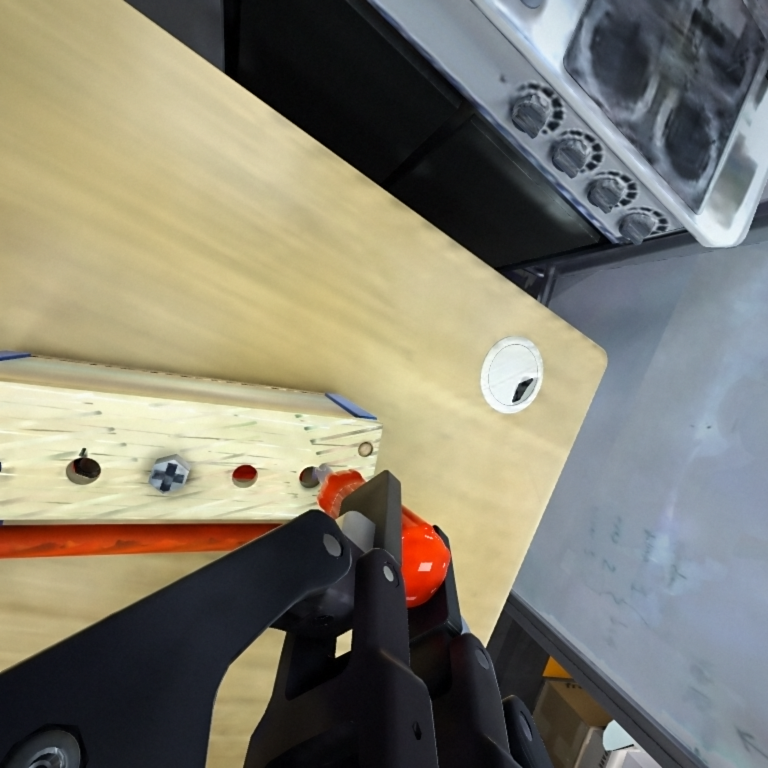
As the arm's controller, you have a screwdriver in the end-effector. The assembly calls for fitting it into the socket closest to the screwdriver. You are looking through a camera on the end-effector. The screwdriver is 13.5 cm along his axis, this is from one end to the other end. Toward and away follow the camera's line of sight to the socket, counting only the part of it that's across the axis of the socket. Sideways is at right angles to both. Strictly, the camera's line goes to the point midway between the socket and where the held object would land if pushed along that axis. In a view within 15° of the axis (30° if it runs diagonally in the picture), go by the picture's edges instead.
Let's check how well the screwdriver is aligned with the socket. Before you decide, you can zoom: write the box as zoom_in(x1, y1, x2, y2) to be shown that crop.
zoom_in(260, 400, 360, 500)
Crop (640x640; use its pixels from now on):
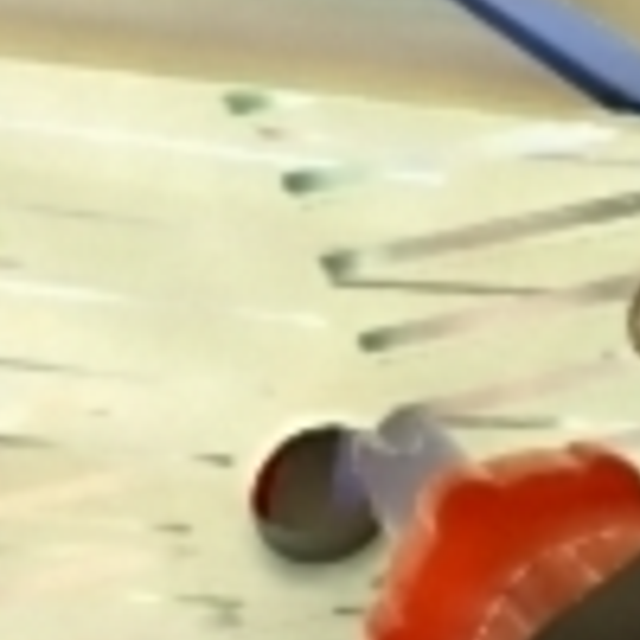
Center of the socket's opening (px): (324, 495)
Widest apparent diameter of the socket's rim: 150 px
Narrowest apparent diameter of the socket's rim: 131 px
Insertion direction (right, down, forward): [-0.38, -0.14, 0.92]
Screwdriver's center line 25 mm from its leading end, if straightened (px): (442, 542)
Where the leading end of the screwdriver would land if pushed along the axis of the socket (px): (348, 393)
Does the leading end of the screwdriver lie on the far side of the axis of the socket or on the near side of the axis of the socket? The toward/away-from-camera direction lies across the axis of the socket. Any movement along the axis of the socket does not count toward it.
Near side
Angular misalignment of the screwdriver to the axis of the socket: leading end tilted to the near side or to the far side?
Far side
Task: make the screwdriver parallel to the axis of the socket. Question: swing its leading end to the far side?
No
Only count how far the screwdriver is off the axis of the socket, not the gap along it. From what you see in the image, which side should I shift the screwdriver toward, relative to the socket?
The left
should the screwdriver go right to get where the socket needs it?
no
